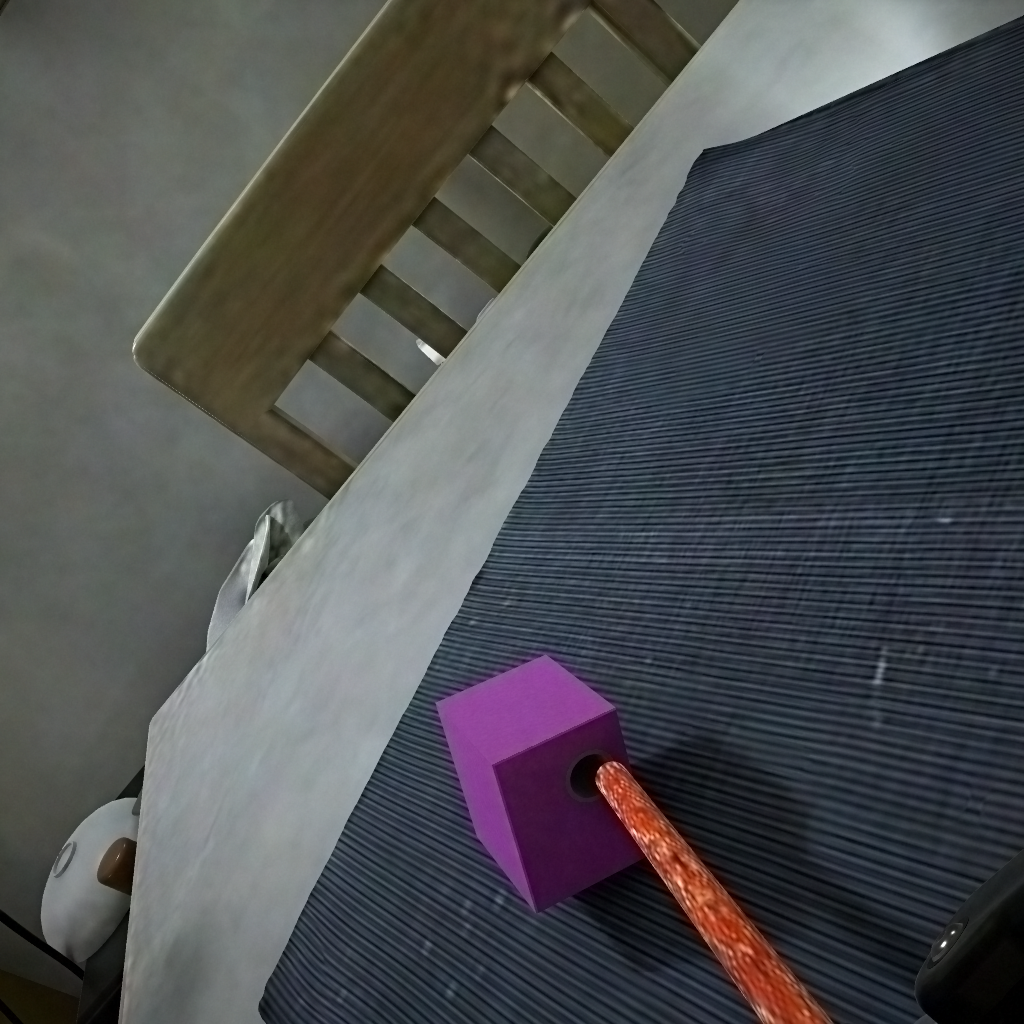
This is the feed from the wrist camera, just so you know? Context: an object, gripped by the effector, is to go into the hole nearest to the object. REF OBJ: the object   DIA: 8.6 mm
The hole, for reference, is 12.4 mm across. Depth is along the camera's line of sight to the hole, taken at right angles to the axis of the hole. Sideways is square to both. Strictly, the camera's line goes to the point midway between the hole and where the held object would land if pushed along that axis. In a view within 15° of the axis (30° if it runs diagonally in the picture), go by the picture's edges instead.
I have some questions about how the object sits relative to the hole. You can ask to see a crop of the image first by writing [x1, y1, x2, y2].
[530, 690, 690, 850]
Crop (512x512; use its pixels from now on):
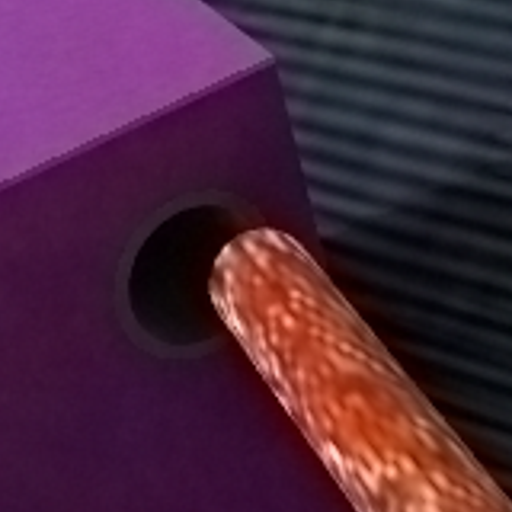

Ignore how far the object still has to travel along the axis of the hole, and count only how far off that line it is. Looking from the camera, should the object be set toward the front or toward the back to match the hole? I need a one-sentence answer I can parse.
It should be set toward the back.

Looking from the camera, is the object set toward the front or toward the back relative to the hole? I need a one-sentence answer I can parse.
It is set toward the front.

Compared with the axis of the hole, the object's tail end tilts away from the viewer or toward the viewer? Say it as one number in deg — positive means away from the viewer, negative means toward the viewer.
-15

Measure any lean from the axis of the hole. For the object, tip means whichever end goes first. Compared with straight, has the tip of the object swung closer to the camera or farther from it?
farther

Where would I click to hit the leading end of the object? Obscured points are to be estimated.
(260, 279)

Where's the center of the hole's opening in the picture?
(195, 275)

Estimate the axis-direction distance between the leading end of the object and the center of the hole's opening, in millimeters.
10.7

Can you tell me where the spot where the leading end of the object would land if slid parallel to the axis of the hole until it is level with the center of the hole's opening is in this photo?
(199, 225)

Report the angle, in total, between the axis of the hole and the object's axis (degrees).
16
